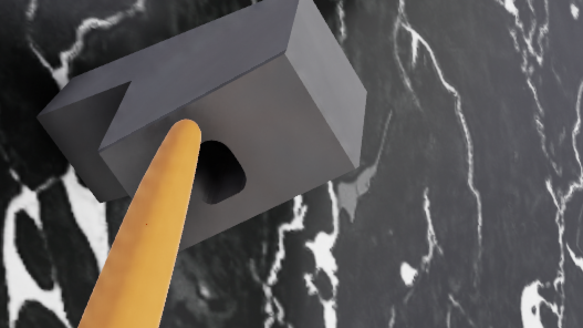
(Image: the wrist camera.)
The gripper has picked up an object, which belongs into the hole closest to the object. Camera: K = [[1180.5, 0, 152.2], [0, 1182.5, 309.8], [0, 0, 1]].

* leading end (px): (189, 125)
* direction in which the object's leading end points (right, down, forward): [0.22, -0.69, 0.69]
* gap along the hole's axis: 2.1 mm
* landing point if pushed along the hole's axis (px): (191, 118)
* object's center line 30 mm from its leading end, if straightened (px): (146, 240)

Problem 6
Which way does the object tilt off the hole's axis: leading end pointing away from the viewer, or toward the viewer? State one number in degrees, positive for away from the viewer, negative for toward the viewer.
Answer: -9.1

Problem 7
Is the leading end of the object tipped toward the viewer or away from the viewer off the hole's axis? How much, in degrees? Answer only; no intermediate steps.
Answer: toward, 9.1°

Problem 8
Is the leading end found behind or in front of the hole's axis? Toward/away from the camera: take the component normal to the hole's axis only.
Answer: in front

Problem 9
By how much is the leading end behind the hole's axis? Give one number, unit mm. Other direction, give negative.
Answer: -7.2
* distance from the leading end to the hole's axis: 8.8 mm
